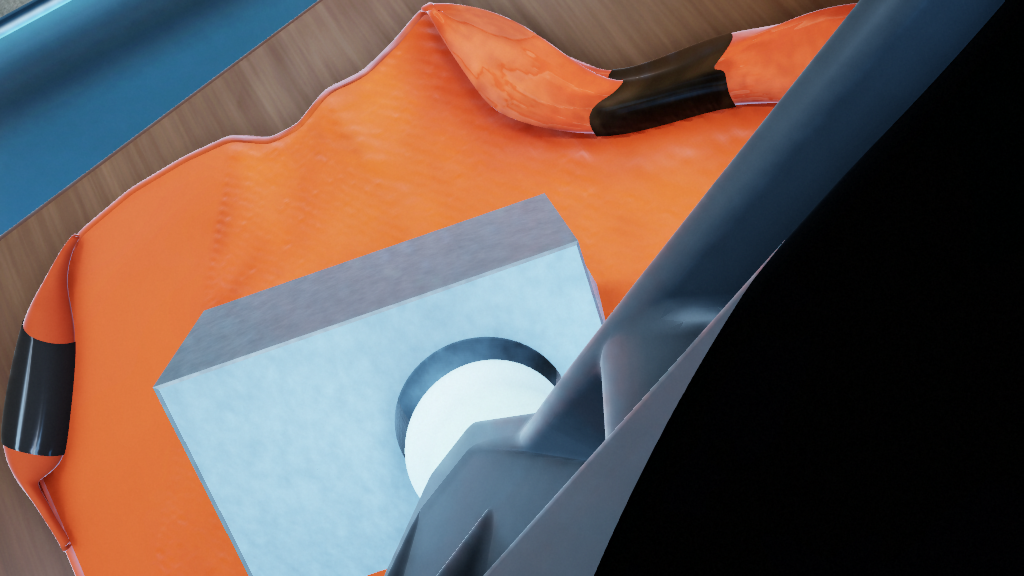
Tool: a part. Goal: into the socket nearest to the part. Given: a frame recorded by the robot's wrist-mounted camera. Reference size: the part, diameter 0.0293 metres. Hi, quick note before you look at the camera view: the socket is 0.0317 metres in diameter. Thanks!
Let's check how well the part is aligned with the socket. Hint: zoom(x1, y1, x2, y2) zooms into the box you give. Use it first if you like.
zoom(290, 206, 660, 576)
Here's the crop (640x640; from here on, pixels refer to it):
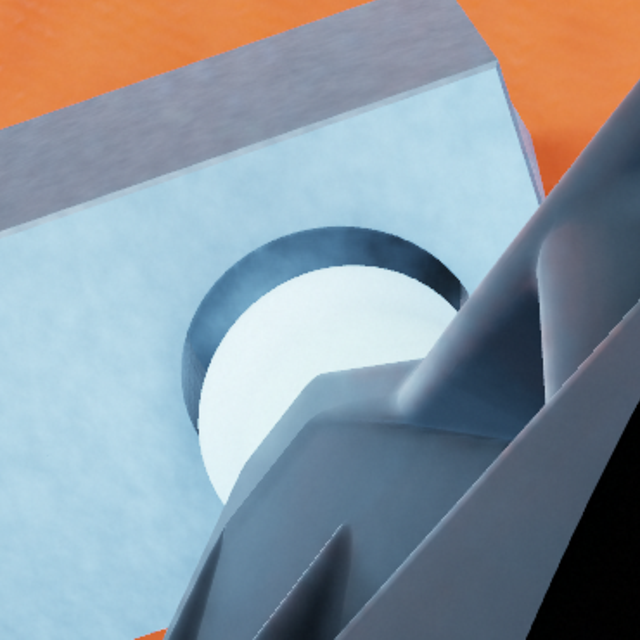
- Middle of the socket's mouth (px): (335, 370)
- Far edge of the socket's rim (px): (359, 502)
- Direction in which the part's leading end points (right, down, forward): [-0.27, -0.10, 0.96]
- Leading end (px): (344, 410)
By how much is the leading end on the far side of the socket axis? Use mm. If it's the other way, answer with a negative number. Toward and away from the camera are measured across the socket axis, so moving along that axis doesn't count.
0.7
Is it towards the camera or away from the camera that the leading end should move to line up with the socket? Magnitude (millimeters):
Towards, 0.7 mm
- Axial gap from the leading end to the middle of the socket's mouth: 7.8 mm
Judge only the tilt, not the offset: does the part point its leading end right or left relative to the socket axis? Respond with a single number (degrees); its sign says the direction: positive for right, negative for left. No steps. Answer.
-11
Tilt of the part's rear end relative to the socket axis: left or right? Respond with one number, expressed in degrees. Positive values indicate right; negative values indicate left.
11
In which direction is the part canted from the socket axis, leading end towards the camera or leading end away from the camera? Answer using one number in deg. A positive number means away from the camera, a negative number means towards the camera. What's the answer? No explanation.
10
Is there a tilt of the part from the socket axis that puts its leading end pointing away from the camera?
Yes
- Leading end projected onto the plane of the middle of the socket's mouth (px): (338, 375)
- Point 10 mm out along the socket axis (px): (343, 415)
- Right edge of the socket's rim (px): (486, 342)
